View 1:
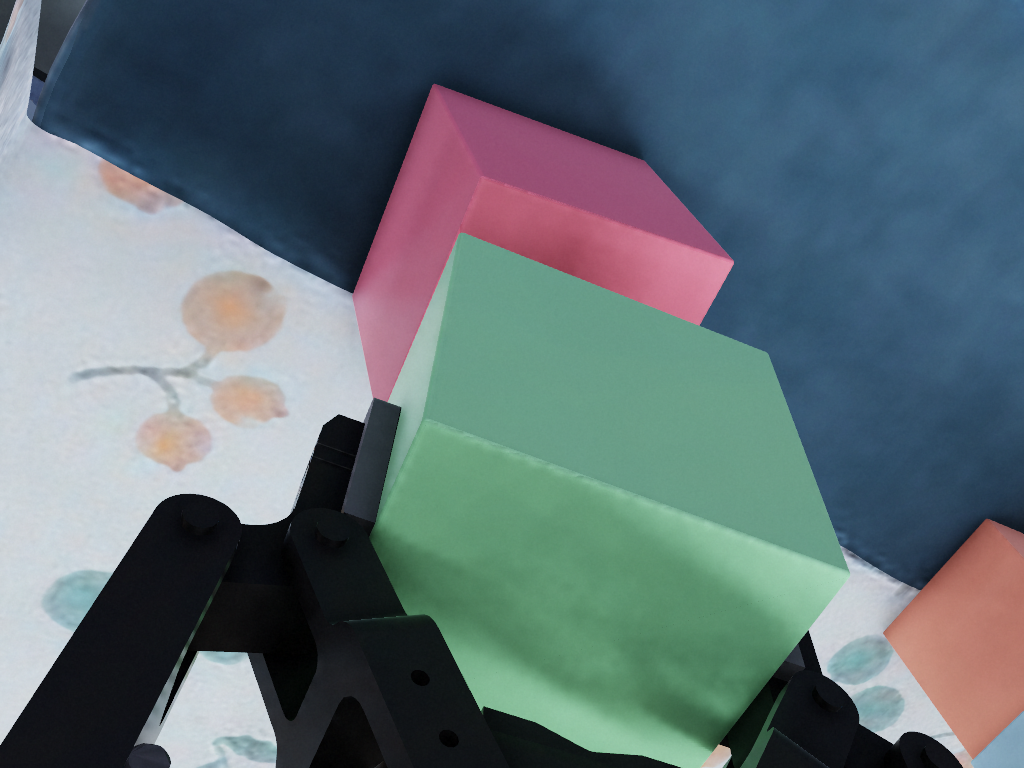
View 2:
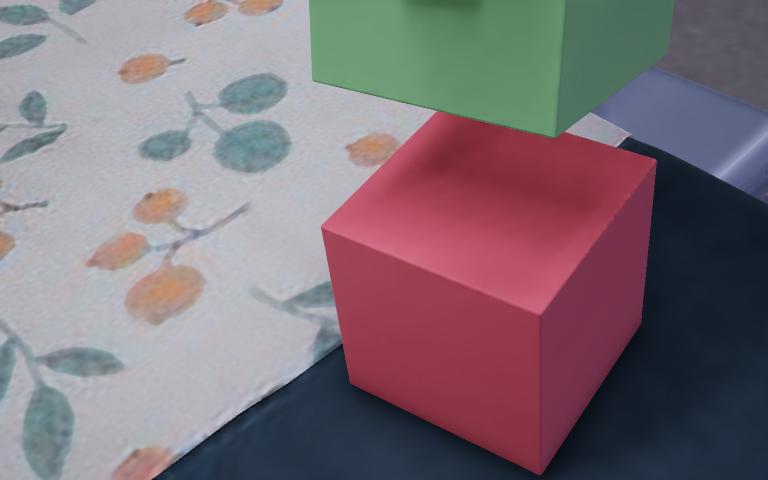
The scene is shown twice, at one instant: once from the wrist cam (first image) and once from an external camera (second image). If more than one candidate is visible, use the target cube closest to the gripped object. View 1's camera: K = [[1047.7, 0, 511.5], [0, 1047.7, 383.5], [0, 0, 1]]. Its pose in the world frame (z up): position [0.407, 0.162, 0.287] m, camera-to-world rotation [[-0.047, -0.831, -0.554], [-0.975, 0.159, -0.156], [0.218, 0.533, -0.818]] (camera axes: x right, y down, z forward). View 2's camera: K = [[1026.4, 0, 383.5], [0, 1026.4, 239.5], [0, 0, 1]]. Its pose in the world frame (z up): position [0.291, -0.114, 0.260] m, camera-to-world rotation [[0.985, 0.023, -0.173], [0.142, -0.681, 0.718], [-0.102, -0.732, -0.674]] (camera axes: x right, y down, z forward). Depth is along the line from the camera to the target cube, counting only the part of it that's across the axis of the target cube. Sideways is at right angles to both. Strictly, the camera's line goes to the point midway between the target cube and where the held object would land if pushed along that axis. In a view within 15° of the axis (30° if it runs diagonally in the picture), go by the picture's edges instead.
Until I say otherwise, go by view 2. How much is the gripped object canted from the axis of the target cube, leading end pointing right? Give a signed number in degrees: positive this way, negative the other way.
-4

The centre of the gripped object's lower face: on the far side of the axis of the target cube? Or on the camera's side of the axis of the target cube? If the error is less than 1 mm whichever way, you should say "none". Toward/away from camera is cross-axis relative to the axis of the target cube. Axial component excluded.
Far side

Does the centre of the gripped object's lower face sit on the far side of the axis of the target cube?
Yes

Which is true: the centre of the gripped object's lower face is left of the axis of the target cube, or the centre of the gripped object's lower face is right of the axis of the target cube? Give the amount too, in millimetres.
Right, 2.4 mm

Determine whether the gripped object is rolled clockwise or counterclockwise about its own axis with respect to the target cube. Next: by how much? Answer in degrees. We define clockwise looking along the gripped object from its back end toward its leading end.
Counterclockwise, 1°

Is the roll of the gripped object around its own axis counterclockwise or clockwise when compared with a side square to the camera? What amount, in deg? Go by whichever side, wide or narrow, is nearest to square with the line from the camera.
Clockwise, 29°

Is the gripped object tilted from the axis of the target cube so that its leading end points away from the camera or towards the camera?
Towards

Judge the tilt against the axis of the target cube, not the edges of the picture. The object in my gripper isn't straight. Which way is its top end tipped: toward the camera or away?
Away from the camera.

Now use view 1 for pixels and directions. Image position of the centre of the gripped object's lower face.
(549, 424)

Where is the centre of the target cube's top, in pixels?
(555, 344)

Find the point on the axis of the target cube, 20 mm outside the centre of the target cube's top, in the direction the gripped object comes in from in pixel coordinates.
(577, 387)

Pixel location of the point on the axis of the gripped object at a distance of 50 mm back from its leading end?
(548, 577)

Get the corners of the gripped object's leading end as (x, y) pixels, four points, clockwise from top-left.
(460, 228), (769, 352), (621, 585), (349, 490)

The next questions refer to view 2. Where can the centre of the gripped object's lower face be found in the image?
(494, 68)

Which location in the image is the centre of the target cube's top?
(490, 191)

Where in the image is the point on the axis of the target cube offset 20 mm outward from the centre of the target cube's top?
(487, 135)

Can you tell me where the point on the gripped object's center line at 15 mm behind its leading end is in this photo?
(496, 13)

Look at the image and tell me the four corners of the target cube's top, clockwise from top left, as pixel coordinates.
(317, 226), (450, 95), (659, 158), (541, 316)

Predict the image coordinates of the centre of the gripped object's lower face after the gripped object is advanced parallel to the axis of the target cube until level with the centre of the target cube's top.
(497, 168)

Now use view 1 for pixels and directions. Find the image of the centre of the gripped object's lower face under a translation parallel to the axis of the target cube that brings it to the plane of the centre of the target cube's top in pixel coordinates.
(514, 345)

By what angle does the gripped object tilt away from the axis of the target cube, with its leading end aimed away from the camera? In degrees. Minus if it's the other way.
+8

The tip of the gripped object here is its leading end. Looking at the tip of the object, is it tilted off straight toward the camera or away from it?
Away
